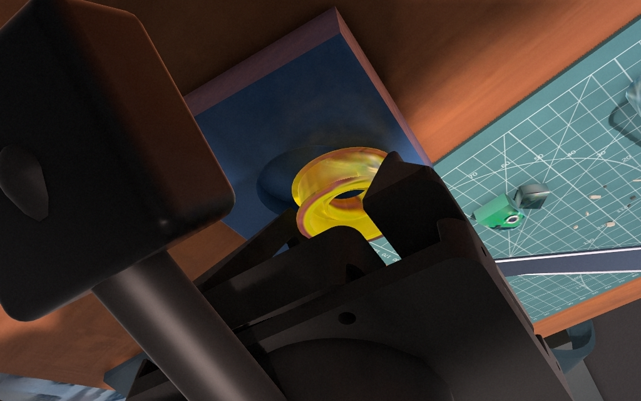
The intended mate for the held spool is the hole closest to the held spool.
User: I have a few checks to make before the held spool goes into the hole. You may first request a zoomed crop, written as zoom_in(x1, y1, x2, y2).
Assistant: zoom_in(190, 60, 470, 340)
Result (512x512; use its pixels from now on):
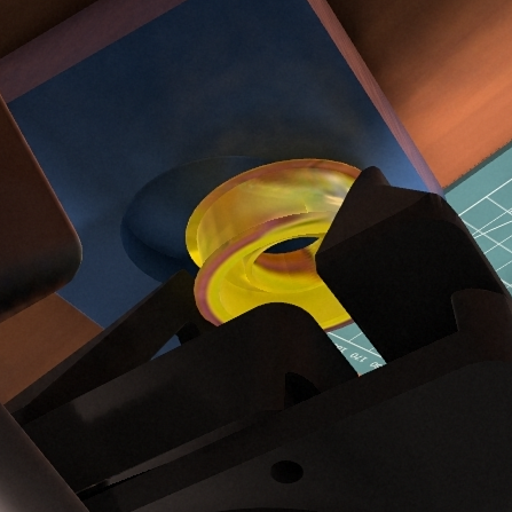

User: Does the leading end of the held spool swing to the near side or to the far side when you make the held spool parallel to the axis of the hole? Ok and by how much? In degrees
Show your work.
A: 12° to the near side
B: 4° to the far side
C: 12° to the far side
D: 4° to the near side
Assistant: Leading end at (286, 227)
10 mm back along its center line: (294, 260)
If it were straight, that would be at (291, 259)
The difference has a component of 1.9 px to the far side
At about 2.66 px/mm, that's 1.9 / 2.66 = 0.7 mm
Its tail end leans asin(0.7 / 10) = 4° that way, so its leading end points to the near side
=> B

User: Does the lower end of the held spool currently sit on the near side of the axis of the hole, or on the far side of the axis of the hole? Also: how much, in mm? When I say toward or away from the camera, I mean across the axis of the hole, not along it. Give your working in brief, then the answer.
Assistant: Leading end at (286, 227), hole at (224, 230)
Gap along the axis ≈ 4.4 mm
Pushed straight in, it lands at (283, 213)
Its miss has a component of 7.9 px to the near side
Scale that way ≈ 2.69 px/mm
Offset = 7.9 / 2.69 = 2.9 mm
=> 2.9 mm to the near side

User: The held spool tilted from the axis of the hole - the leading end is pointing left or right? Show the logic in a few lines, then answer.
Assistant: Leading end at (286, 227)
10 mm back along its center line: (294, 260)
If it were straight, that would be at (291, 259)
The difference has a component of 2.3 px right
At about 4.28 px/mm, that's 2.3 / 4.28 = 0.5 mm
Its tail end leans asin(0.5 / 10) = 3° that way, so its leading end points left
=> Left

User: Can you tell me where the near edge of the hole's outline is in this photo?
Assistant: (211, 156)
